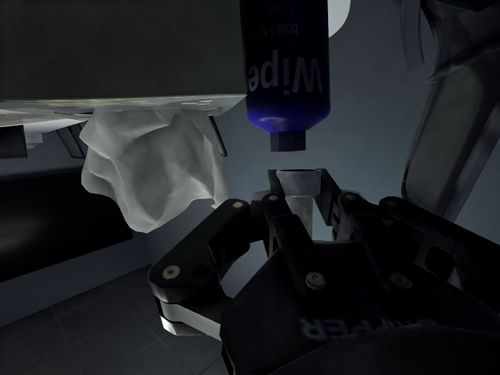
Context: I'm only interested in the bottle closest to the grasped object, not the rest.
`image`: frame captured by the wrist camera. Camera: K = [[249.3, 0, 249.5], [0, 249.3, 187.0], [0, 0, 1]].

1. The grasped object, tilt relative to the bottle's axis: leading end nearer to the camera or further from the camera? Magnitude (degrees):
further, 5°

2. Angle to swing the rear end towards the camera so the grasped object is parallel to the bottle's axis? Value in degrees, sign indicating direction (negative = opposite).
-5
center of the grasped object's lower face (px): [298, 170]
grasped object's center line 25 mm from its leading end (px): [298, 208]
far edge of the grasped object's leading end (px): [298, 169]
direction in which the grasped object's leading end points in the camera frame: [-0.02, -0.99, -0.12]
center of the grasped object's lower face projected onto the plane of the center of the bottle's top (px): [298, 149]
